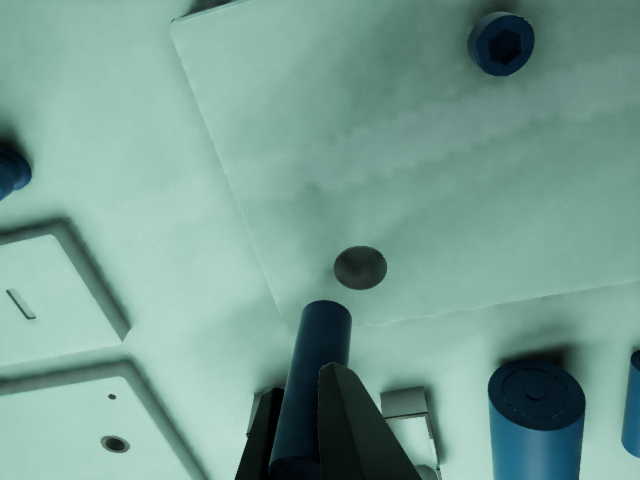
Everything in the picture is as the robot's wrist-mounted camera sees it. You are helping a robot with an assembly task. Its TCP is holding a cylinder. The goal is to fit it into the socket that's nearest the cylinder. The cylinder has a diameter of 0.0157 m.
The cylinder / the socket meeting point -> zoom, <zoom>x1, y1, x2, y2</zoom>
<zoom>190, 170, 500, 480</zoom>
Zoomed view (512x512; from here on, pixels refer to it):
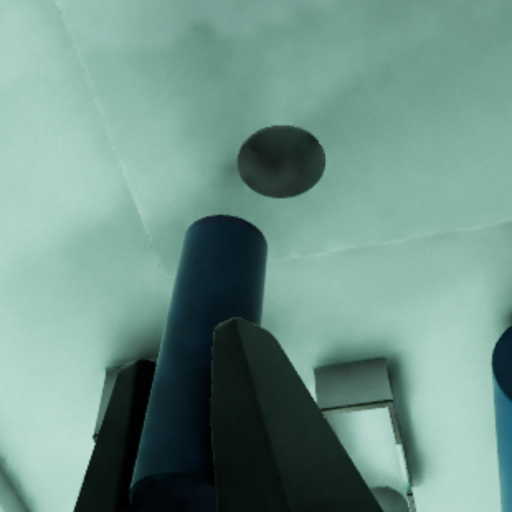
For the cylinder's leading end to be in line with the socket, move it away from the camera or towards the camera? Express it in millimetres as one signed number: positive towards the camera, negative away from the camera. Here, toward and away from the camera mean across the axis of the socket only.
9.5
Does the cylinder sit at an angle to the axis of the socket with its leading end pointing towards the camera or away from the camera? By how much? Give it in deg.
5° towards
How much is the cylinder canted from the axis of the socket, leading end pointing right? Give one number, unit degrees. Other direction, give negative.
5
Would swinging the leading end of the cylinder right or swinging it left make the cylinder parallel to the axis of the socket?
left
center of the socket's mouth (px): (281, 162)
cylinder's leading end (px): (225, 244)
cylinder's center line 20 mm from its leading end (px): (212, 331)
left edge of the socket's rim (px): (237, 163)
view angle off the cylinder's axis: 46°
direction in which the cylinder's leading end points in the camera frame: [0.12, -0.58, 0.81]
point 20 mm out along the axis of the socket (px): (285, 229)
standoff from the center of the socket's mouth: 12.6 mm
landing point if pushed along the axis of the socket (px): (227, 202)
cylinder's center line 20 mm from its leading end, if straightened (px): (222, 325)
